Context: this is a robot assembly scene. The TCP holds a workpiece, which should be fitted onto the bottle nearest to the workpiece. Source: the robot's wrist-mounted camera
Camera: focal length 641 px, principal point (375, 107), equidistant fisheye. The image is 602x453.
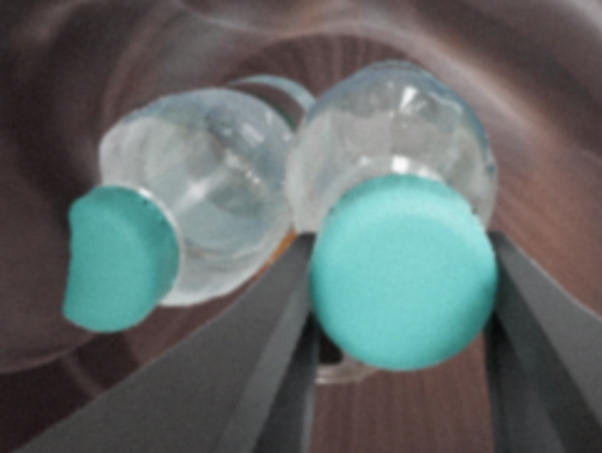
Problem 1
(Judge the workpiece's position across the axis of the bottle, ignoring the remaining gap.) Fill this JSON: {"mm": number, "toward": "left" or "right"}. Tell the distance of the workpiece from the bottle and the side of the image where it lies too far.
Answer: {"mm": 2.4, "toward": "right"}
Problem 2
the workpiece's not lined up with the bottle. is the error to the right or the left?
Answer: to the right
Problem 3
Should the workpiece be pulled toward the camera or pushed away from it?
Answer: pushed
